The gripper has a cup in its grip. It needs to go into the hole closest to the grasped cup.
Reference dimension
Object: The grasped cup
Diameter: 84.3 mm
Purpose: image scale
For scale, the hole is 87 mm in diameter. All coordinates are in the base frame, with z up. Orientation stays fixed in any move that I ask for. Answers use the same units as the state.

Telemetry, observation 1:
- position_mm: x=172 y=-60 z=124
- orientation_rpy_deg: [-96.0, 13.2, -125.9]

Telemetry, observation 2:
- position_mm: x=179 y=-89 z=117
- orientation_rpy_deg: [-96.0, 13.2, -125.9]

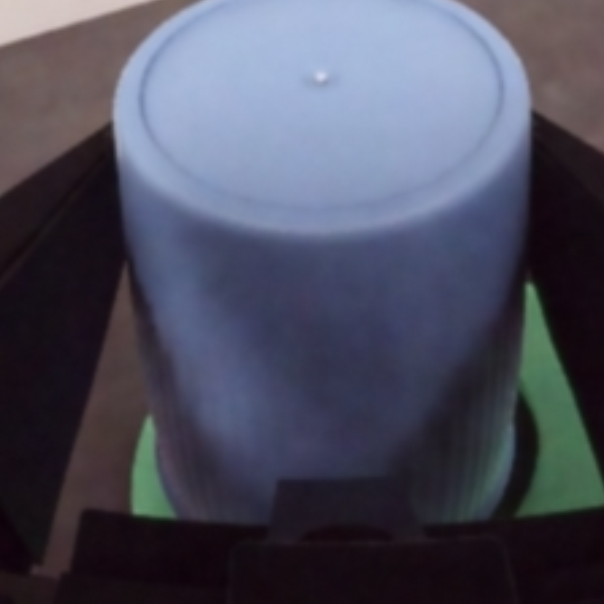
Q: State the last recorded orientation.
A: [-96.0, 13.2, -125.9]
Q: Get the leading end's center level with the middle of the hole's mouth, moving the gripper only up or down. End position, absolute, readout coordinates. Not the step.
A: x=179 y=-89 z=96
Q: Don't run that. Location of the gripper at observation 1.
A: x=172 y=-60 z=124
